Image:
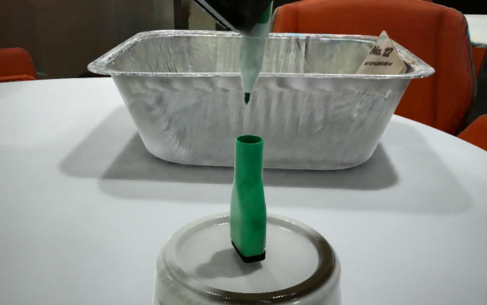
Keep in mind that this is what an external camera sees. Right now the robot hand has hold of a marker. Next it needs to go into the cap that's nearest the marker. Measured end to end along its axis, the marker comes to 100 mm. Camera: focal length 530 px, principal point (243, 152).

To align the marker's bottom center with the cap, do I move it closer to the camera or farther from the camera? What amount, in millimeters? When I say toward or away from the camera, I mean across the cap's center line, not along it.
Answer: Farther, 1.3 mm
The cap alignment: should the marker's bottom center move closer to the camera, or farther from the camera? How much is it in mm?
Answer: Farther, 1.3 mm
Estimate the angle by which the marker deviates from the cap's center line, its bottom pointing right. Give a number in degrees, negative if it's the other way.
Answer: -5
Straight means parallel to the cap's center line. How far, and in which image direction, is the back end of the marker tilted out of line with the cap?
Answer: 5° to the right
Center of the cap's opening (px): (249, 139)
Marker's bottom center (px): (246, 105)
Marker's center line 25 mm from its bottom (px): (254, 35)
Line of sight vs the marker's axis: 77°
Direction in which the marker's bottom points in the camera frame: [-0.11, 0.94, 0.31]
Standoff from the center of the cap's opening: 13.3 mm
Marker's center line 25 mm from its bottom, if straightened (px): (247, 35)
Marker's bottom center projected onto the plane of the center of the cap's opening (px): (245, 140)
